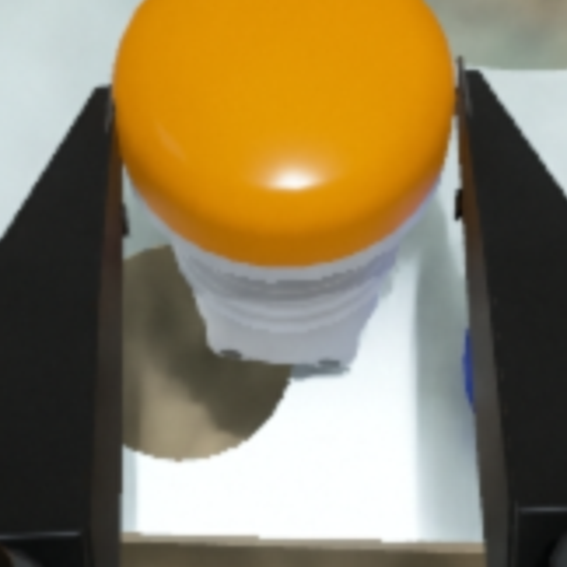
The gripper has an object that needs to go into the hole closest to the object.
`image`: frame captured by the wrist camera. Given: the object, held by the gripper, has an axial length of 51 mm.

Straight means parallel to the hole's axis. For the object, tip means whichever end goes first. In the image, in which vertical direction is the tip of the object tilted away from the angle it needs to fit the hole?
Down

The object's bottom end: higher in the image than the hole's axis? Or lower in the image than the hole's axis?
higher

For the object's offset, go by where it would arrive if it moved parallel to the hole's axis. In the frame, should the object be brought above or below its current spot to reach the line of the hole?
Below

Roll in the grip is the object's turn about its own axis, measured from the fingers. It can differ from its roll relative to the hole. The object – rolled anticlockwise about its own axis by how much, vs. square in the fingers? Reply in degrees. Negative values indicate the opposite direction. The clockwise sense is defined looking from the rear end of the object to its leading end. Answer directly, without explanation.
-8.3
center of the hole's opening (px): (182, 351)
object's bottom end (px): (287, 313)
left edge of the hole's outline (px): (70, 350)
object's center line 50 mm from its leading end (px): (283, 59)
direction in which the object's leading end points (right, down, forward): [-0.04, 0.40, 0.91]
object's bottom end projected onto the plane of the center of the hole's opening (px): (287, 319)
